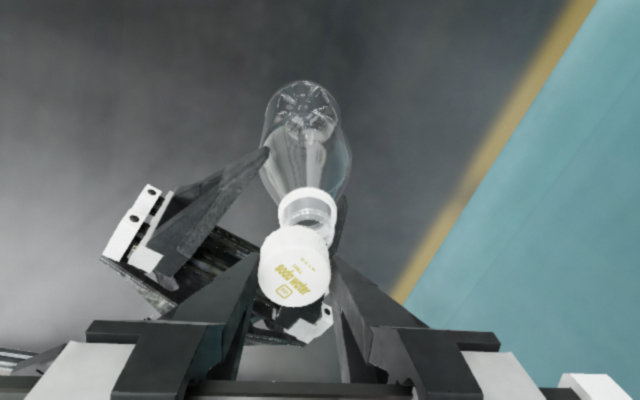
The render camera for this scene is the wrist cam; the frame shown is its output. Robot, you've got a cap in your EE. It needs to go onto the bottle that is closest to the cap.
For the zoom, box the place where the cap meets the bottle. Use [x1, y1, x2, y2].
[210, 160, 370, 320]
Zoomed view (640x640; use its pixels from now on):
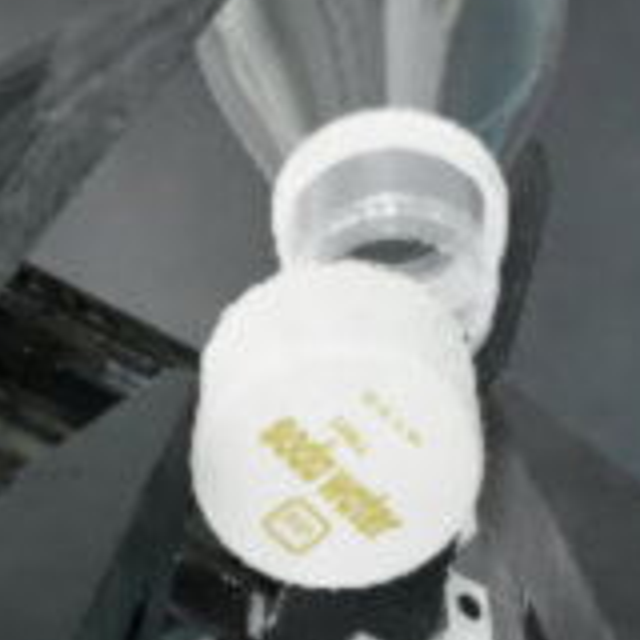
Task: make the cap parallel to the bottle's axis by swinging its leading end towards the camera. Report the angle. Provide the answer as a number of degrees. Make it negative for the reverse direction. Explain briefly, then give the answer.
Leading end at (338, 380)
10 mm back along its center line: (338, 429)
If it were straight, that would be at (338, 441)
The difference has a component of 11.5 px closer to the camera
At about 7.1 px/mm, that's 11.5 / 7.1 = 1.6 mm
Its tail end leans asin(1.6 / 10) = 9° that way, so its leading end points farther from the camera
Final answer: 9
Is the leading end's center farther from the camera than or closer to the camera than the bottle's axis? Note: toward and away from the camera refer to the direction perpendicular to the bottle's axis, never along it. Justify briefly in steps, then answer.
Leading end at (338, 380), bottle at (395, 311)
Gap along the axis ≈ 16.8 mm
Pushed straight on, it lands at (339, 290)
Its miss has a component of 22.4 px closer to the camera
Scale that way ≈ 6.53 px/mm
Offset = 22.4 / 6.53 = 3.4 mm
Final answer: closer
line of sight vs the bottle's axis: 38 degrees
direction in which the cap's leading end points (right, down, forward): [-0.07, -0.38, 0.92]
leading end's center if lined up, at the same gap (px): (399, 402)
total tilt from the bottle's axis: 9 degrees
